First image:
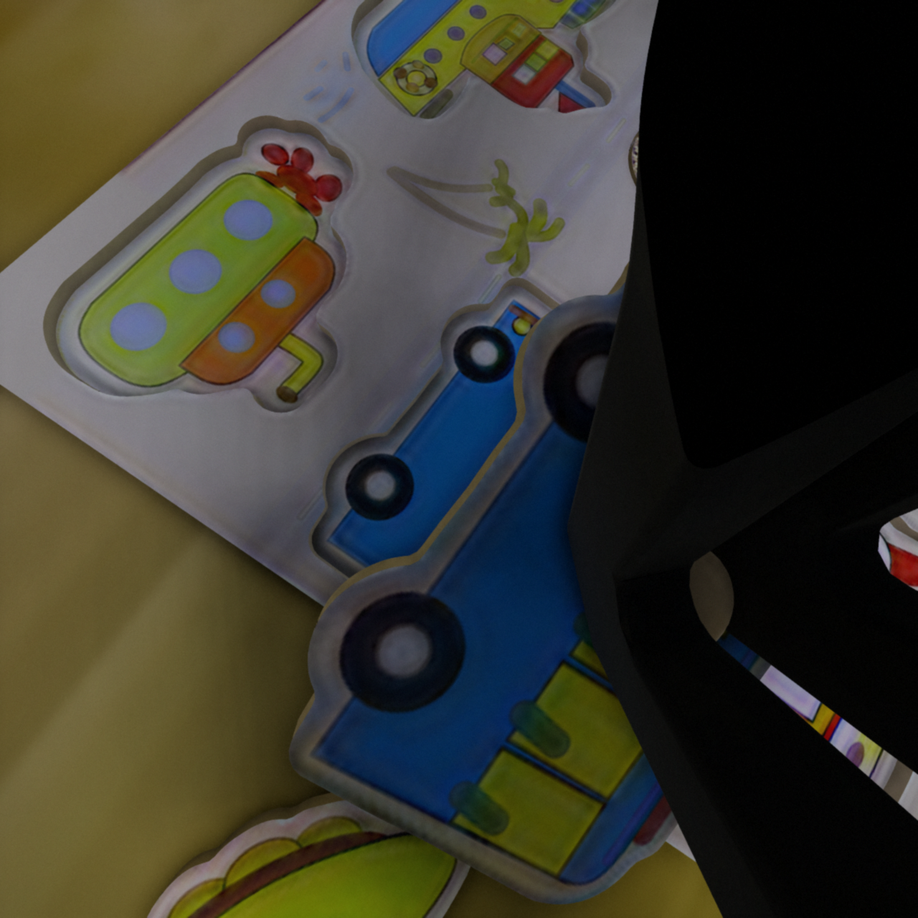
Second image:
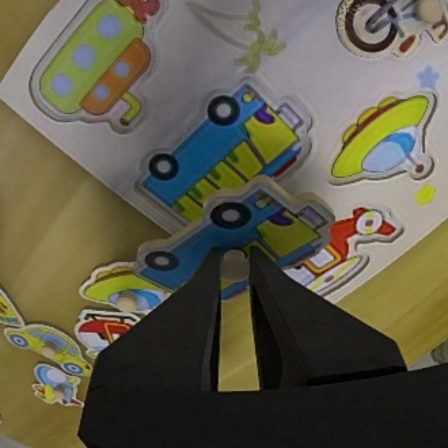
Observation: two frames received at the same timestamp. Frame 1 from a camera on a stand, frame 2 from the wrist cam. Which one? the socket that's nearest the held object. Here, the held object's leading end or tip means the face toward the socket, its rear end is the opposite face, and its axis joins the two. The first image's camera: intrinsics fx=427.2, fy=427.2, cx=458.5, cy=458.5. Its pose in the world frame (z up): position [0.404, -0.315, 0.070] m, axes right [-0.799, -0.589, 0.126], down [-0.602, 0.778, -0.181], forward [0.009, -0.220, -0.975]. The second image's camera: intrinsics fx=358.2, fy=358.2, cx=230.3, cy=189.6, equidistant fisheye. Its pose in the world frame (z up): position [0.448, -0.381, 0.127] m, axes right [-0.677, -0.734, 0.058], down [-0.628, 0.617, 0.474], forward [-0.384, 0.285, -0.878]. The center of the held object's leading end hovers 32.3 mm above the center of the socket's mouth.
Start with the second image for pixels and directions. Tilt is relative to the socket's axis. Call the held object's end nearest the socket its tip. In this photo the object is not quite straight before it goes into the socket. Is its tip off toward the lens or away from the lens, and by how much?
Toward the lens, 15°
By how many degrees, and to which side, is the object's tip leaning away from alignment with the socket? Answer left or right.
2 degrees, right
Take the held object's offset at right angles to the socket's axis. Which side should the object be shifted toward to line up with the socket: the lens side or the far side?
the lens side
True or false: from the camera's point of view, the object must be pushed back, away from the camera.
False
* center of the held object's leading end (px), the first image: (618, 558)
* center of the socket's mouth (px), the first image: (511, 444)
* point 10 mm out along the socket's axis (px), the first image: (525, 432)
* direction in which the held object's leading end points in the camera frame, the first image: [-0.16, -0.08, 0.98]
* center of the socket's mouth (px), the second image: (226, 160)
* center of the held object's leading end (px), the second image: (232, 247)
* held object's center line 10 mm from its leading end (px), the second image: (233, 268)
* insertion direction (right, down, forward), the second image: [-0.06, -0.47, 0.88]
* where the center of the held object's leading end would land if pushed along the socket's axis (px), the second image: (228, 204)
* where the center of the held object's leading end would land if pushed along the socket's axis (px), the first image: (538, 550)
